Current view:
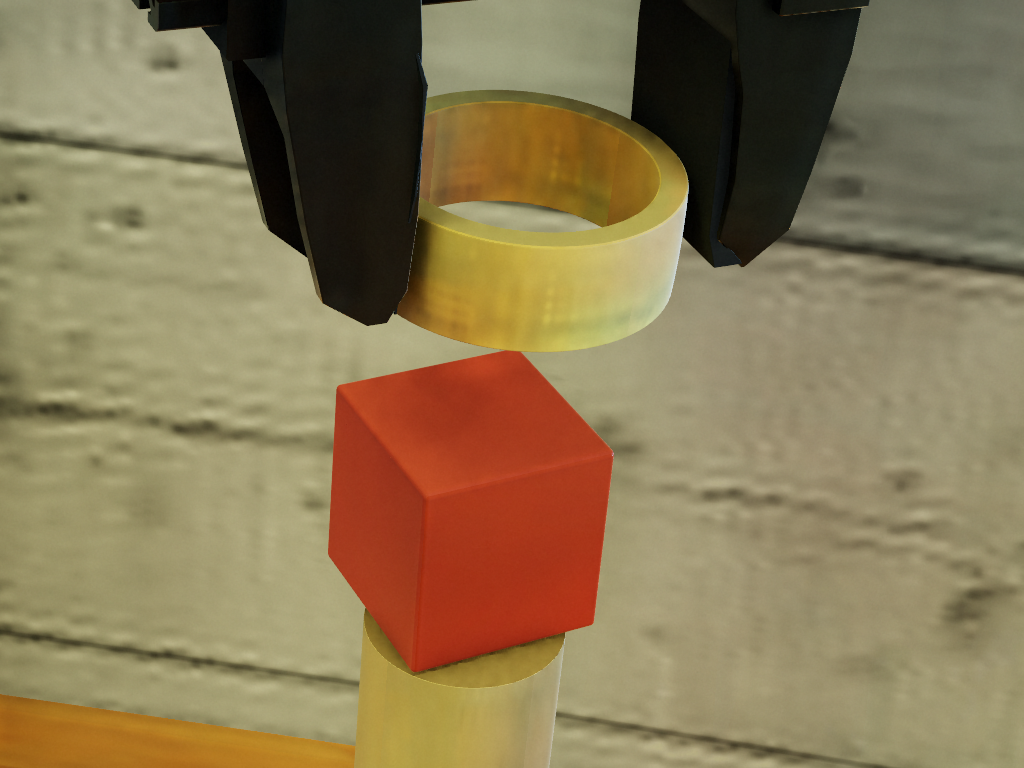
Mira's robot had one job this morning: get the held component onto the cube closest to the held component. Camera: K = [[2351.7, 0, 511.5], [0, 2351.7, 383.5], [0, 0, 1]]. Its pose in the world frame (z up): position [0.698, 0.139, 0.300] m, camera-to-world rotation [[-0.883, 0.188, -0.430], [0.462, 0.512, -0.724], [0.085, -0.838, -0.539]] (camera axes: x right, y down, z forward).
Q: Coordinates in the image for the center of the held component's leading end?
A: (513, 266)

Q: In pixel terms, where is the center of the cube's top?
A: (473, 416)

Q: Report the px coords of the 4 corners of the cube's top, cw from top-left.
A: (333, 382), (518, 344), (617, 451), (424, 496)

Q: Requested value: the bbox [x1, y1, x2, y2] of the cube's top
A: [333, 344, 617, 496]

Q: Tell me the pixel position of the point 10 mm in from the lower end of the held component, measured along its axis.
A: (522, 197)

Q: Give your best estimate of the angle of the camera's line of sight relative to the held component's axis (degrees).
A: 60

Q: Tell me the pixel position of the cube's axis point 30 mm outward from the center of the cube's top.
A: (491, 228)

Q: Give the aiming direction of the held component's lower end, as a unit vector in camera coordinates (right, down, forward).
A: [-0.11, 0.83, 0.55]

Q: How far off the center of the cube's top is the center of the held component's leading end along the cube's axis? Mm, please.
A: 31.3 mm

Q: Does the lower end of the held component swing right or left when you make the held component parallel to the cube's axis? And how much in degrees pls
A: 1 degree right

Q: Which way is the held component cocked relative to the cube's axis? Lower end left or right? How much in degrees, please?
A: 1 degree left

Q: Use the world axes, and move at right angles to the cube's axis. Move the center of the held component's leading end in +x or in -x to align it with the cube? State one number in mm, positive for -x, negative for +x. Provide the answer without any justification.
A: 3.0

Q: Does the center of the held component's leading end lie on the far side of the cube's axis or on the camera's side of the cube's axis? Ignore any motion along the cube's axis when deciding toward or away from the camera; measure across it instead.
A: camera's side

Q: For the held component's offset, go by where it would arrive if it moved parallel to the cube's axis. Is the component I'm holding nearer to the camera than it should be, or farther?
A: It's nearer than it should be.

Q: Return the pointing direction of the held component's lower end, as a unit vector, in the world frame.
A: [0.01, -0.02, -1.00]

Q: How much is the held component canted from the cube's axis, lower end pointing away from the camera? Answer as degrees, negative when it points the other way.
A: 1

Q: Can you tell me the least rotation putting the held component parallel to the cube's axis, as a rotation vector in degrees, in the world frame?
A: [1, 1, 0]

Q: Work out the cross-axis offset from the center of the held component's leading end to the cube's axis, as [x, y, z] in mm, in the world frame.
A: [-3.0, -11.9, 0.0]
